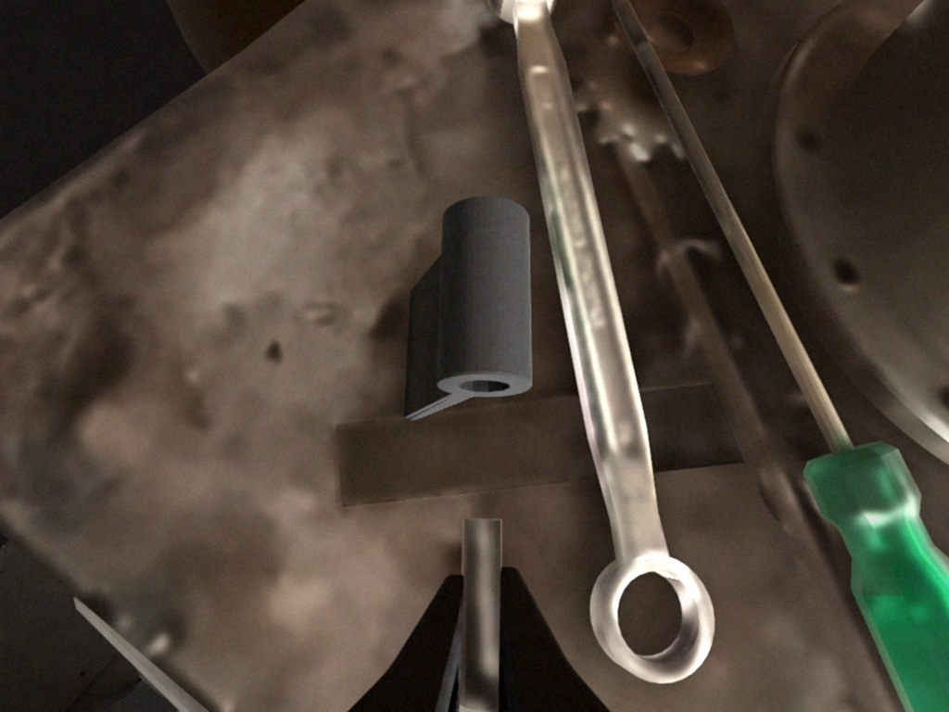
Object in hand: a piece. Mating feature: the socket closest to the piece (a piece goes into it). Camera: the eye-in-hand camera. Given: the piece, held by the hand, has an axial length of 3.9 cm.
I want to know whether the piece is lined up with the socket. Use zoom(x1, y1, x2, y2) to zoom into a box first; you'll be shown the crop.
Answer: zoom(230, 232, 710, 712)
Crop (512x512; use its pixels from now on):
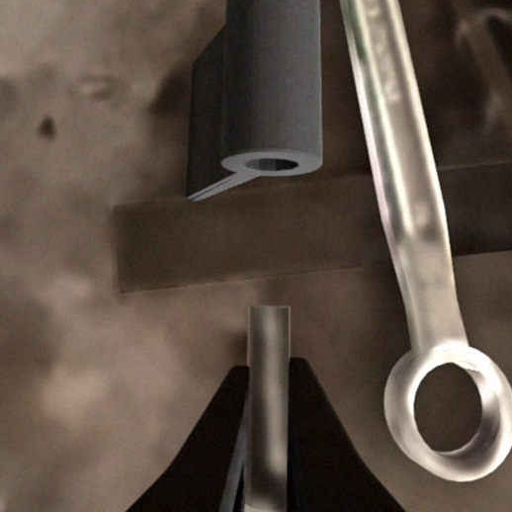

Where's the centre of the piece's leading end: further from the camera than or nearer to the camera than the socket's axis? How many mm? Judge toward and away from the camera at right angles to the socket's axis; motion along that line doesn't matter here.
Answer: Nearer, 1.7 mm

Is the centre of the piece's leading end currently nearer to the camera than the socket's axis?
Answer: Yes

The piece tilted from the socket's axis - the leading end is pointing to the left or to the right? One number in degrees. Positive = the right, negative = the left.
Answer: 0
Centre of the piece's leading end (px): (269, 306)
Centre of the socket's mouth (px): (271, 164)
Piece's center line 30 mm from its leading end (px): (267, 483)
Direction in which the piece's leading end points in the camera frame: [0.01, -0.96, 0.26]
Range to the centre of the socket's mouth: 12.2 cm
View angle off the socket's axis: 76°
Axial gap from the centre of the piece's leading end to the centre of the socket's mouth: 28.0 mm
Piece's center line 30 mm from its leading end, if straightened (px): (267, 484)
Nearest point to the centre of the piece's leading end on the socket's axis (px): (269, 306)
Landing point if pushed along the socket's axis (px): (270, 162)
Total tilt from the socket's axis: 2°
